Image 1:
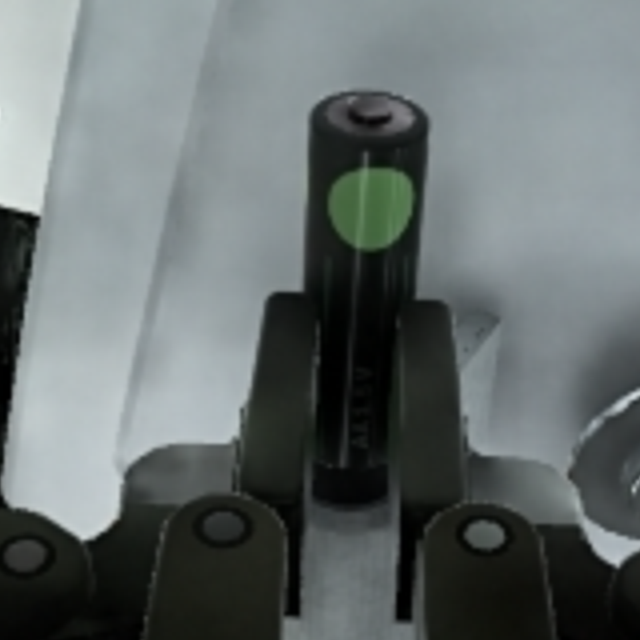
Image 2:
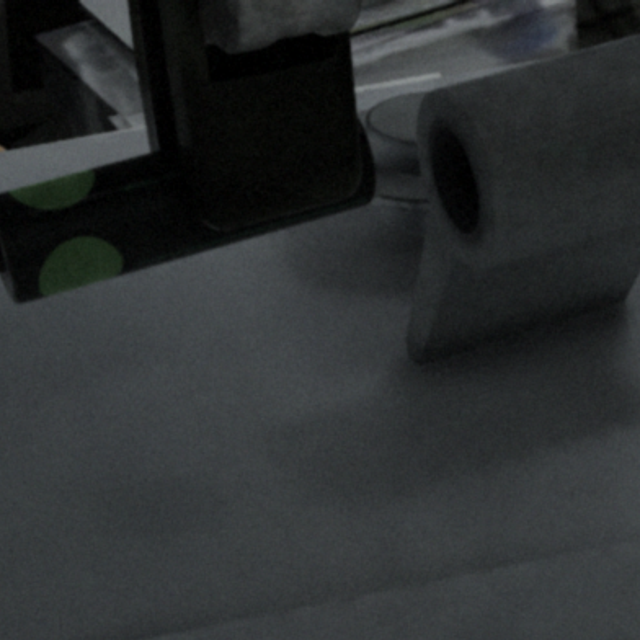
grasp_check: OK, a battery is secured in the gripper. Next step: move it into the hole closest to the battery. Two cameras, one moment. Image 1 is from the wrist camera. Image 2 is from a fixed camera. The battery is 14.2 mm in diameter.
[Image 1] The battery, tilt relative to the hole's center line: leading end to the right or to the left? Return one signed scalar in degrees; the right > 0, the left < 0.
0
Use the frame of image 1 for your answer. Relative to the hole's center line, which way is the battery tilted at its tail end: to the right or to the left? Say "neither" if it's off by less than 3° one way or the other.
neither
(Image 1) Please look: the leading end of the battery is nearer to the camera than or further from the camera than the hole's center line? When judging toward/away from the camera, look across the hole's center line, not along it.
nearer
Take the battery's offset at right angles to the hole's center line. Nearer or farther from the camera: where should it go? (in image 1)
farther
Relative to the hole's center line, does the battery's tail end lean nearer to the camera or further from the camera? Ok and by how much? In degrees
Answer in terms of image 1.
0°
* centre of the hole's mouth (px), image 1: (347, 469)
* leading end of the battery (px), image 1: (350, 437)
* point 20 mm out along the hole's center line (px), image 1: (353, 364)
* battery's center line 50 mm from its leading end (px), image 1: (370, 110)
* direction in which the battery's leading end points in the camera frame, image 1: [-0.09, 0.91, 0.40]
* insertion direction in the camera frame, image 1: [-0.09, 0.91, 0.40]
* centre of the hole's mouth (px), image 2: (454, 180)
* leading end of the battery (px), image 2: (357, 152)
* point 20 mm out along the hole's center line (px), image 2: (320, 218)
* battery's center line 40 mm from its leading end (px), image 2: (70, 232)
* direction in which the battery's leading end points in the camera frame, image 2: [0.92, -0.28, 0.29]
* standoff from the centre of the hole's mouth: 14 mm
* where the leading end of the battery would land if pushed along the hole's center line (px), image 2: (450, 127)
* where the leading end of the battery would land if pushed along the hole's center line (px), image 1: (346, 508)
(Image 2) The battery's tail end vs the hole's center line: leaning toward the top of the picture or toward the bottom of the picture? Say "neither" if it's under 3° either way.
neither
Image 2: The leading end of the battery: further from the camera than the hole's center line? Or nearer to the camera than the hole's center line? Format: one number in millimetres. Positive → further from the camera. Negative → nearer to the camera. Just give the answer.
-4
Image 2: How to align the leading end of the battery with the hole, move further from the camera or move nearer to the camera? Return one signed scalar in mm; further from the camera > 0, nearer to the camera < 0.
+4
